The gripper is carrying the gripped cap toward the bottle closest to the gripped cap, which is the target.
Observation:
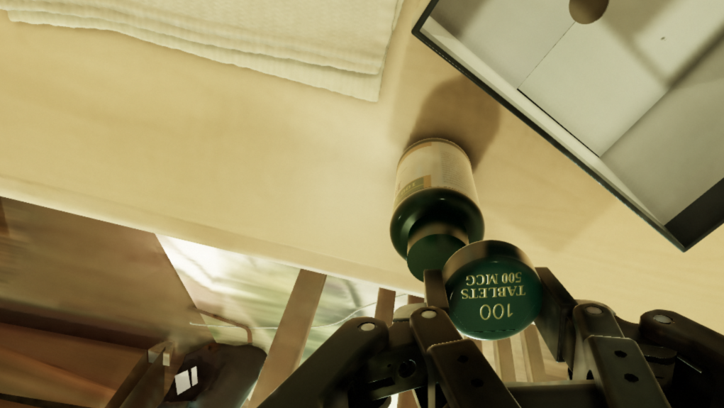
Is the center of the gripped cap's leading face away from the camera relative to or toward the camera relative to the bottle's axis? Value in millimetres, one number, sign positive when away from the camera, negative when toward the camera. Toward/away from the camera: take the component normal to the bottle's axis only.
-4.8

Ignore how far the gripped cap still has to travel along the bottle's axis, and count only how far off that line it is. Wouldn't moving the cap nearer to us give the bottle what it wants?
No

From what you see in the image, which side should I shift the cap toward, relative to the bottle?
The left

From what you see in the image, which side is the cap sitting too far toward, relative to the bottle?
The right

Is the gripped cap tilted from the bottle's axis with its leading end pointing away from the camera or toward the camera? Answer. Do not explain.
Away

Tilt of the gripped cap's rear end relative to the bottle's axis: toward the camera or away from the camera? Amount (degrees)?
Toward, 5°

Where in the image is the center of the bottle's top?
(439, 260)

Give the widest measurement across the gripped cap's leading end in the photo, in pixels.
95 px

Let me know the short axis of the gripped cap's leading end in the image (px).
78 px

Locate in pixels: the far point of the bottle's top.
(443, 285)

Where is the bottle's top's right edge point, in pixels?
(471, 256)

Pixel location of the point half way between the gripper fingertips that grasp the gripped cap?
(484, 288)

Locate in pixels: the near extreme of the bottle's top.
(434, 233)

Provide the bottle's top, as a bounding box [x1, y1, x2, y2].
[407, 233, 471, 285]

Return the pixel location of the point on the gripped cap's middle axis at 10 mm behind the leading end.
(490, 294)

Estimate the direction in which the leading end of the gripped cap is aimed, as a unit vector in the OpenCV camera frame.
[-0.01, -0.44, 0.90]

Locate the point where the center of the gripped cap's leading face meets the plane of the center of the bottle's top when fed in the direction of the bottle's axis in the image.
(480, 247)
